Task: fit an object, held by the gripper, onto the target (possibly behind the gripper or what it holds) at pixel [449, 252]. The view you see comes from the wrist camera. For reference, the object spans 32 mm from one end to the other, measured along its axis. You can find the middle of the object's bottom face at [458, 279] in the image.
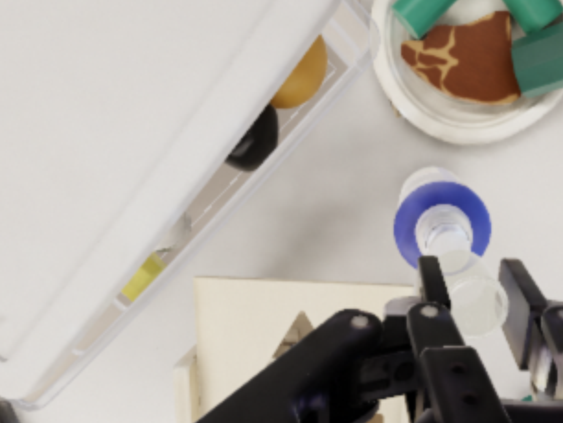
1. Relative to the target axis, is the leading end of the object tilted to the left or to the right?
Left
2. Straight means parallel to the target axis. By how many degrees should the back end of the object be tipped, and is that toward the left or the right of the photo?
3.4°, toward the left.
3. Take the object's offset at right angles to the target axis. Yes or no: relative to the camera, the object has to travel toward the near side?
Yes
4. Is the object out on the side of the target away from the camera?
Yes
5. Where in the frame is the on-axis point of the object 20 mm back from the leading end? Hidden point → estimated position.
[468, 296]
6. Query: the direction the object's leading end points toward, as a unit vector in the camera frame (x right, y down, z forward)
[-0.02, -0.22, 0.97]
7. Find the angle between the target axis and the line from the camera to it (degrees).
14.5
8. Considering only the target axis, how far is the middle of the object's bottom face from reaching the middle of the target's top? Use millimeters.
Unclear from nearly end-on: roughly 0 to 17 mm. A look from the side would help.
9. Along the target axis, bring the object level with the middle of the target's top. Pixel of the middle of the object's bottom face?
[455, 270]
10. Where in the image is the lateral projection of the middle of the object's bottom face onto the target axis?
[452, 259]
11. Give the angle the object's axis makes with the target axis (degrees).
3.8
